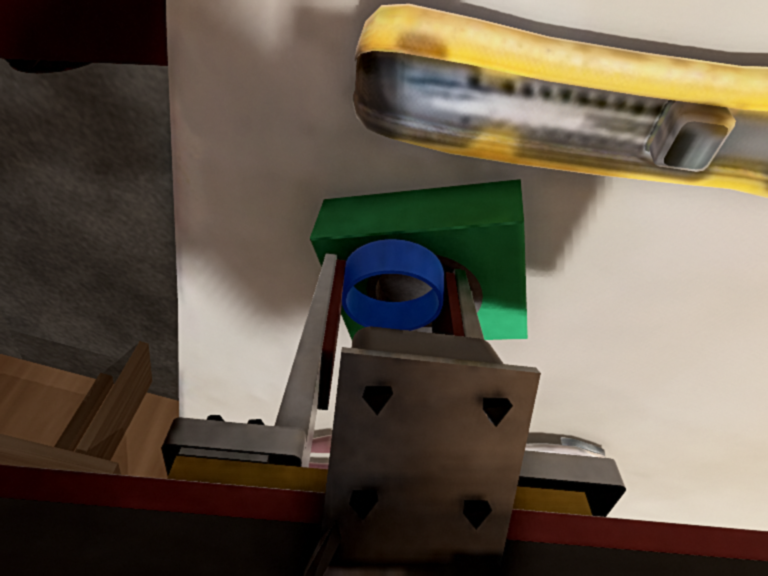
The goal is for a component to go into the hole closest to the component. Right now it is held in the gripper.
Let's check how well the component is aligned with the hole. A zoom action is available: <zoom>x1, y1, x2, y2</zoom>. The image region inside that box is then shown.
<zoom>250, 70, 510, 330</zoom>
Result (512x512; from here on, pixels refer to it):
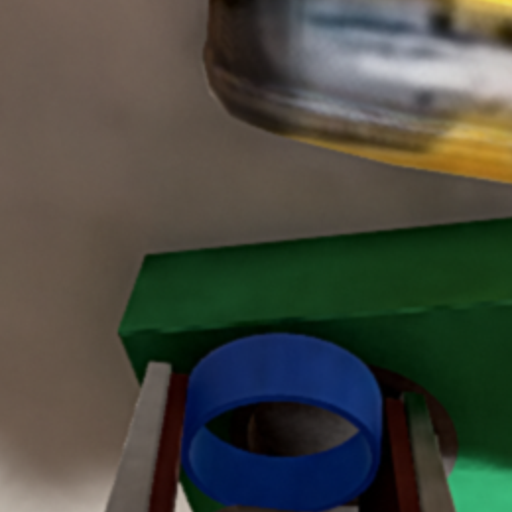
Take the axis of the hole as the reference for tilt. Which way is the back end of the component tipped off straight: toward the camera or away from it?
The back end is tipped away from the camera.
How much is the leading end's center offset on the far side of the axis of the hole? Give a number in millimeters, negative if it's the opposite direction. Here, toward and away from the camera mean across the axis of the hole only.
-17.2
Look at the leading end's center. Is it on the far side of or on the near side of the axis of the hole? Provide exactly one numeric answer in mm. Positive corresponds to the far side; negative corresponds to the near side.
-17.2
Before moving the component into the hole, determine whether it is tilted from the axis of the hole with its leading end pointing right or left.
left
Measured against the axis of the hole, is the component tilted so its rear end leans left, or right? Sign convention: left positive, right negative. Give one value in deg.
-6
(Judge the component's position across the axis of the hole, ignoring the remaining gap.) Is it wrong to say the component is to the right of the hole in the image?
Yes
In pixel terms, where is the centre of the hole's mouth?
(341, 445)
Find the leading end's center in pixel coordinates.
(282, 402)
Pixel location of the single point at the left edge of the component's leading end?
(182, 396)
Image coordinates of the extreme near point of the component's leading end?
(290, 332)
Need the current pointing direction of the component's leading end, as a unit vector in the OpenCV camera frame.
[0.04, -0.77, 0.63]
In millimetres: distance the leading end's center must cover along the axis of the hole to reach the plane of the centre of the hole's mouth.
8.2 mm
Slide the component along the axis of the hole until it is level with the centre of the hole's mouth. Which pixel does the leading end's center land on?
(288, 369)
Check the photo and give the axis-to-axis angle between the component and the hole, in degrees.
7°
